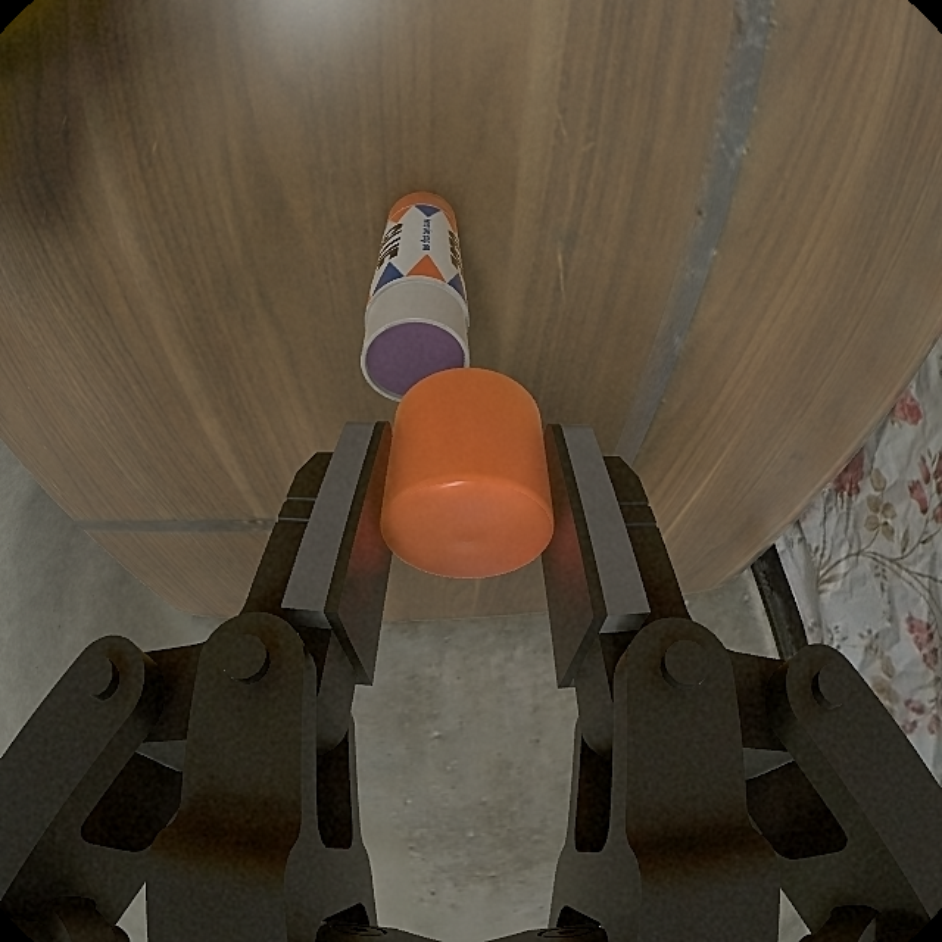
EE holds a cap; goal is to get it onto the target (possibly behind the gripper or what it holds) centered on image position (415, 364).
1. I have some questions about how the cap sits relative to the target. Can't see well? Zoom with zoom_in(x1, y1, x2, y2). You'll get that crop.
zoom_in(270, 190, 710, 630)
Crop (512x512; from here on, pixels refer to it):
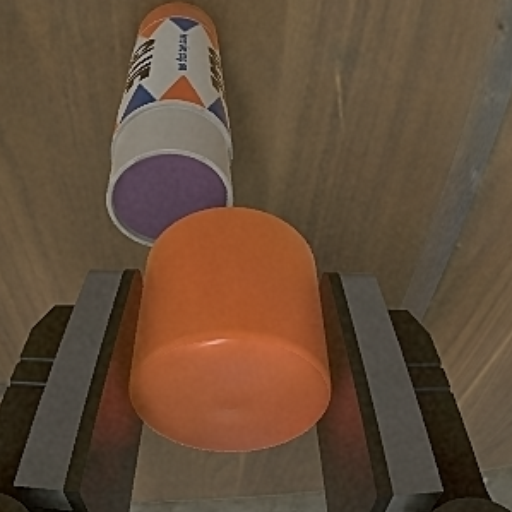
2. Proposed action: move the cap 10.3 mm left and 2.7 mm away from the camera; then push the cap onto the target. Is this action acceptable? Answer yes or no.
No. Swing the cap's back end 4 degrees right and 4 degrees away from the camera, pivoting on its leading end. Then make that move, and guide it straight on.
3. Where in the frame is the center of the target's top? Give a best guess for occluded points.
(169, 203)
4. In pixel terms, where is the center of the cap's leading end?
(230, 276)
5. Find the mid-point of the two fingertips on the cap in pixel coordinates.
(230, 348)
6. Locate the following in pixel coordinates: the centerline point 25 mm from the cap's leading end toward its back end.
(230, 407)
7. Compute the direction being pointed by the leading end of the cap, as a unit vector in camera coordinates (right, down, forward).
[0.00, -0.74, 0.68]
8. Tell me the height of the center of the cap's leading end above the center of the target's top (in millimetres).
23.0 mm
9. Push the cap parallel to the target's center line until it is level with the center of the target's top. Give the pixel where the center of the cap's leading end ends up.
(222, 190)
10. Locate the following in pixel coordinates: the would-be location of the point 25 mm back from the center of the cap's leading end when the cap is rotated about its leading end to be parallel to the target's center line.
(244, 415)
